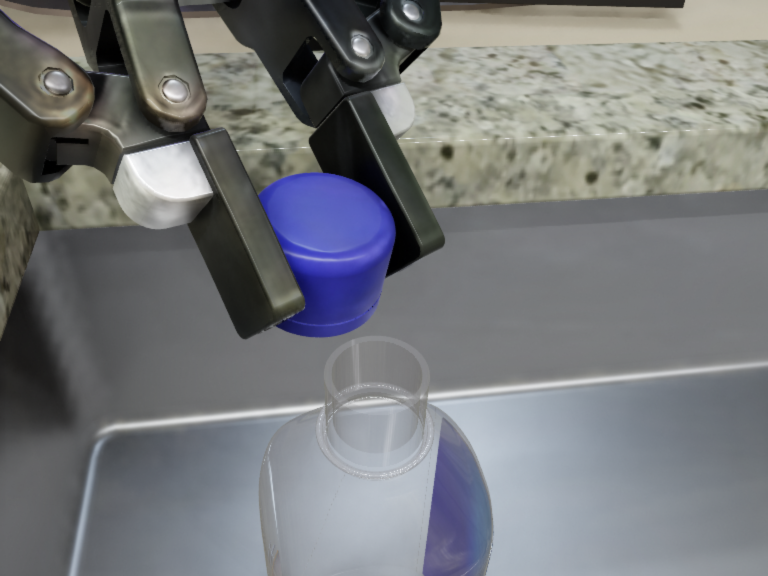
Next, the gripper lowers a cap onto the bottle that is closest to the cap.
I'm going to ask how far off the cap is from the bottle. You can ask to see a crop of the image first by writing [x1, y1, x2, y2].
[210, 130, 560, 480]
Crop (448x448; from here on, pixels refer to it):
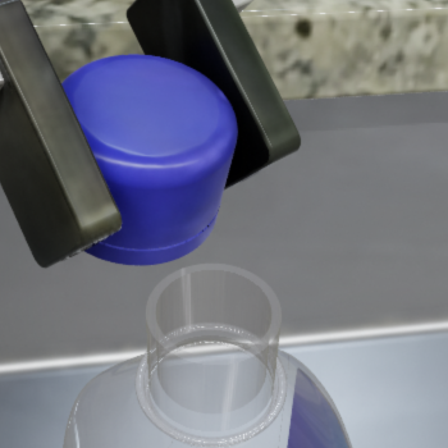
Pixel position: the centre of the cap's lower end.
[133, 200]
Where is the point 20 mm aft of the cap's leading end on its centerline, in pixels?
[145, 114]
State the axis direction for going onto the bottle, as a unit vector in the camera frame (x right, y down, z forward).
[-0.04, 0.75, 0.66]
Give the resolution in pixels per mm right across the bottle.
5.4
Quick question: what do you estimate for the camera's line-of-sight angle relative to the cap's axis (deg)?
44°
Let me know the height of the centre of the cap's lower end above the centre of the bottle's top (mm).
21.2 mm
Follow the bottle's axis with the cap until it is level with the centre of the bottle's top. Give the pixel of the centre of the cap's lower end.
[136, 284]
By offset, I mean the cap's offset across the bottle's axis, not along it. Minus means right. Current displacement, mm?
14.6 mm
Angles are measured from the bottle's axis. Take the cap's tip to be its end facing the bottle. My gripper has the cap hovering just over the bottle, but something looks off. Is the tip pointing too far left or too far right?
Too far left.
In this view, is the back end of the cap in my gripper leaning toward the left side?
No
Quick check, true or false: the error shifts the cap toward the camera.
False
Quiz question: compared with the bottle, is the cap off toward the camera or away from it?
Away from it
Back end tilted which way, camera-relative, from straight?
Toward the camera.
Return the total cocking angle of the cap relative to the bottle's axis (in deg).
9°
